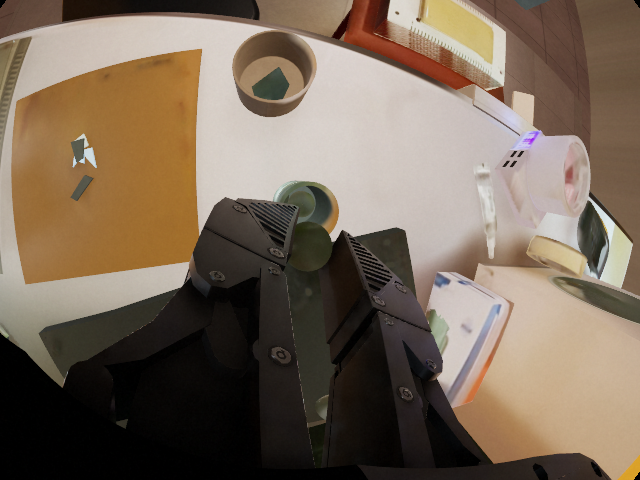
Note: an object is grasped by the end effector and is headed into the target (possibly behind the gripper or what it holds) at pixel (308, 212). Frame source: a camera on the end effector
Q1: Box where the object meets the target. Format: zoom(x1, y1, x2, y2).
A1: zoom(230, 140, 410, 320)
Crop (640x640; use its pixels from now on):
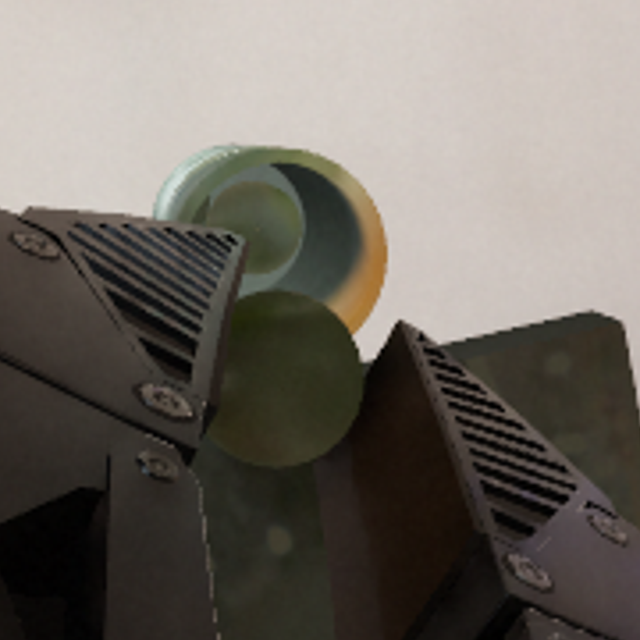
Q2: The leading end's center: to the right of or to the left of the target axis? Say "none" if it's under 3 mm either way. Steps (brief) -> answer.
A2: Leading end at [276, 374], target at [280, 259]
Gap along the axis ≈ 19.6 mm
Pushed straight in, it lands at [257, 347]
Its miss has a component of 24.6 px to the left
Scale that way ≈ 5.8 px/mm
Offset = 24.6 / 5.8 = 4.2 mm
Answer: left
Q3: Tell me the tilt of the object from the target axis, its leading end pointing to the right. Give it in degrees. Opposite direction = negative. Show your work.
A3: Leading end at [276, 374]
10 mm back along its center line: [274, 384]
If it were straight, that would be at [288, 391]
The difference has a component of 14.2 px to the left
At about 6.94 px/mm, that's 14.2 / 6.94 = 2.0 mm
Its rear end leans asin(2.0 / 10) = 12° that way, so its leading end points to the right
Answer: 12
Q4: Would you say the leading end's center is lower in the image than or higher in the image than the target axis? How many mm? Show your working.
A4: Leading end at [276, 374], target at [280, 259]
Gap along the axis ≈ 19.6 mm
Pushed straight in, it lands at [257, 347]
Its miss has a component of 87.0 px toward the bottom of the picture
Scale that way ≈ 5.78 px/mm
Offset = 87.0 / 5.78 = 15.1 mm
Answer: lower, 15.1 mm
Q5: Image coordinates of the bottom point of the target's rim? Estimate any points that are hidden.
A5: [281, 354]
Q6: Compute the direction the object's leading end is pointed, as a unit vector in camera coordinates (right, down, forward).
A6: [-0.01, -0.12, 0.99]
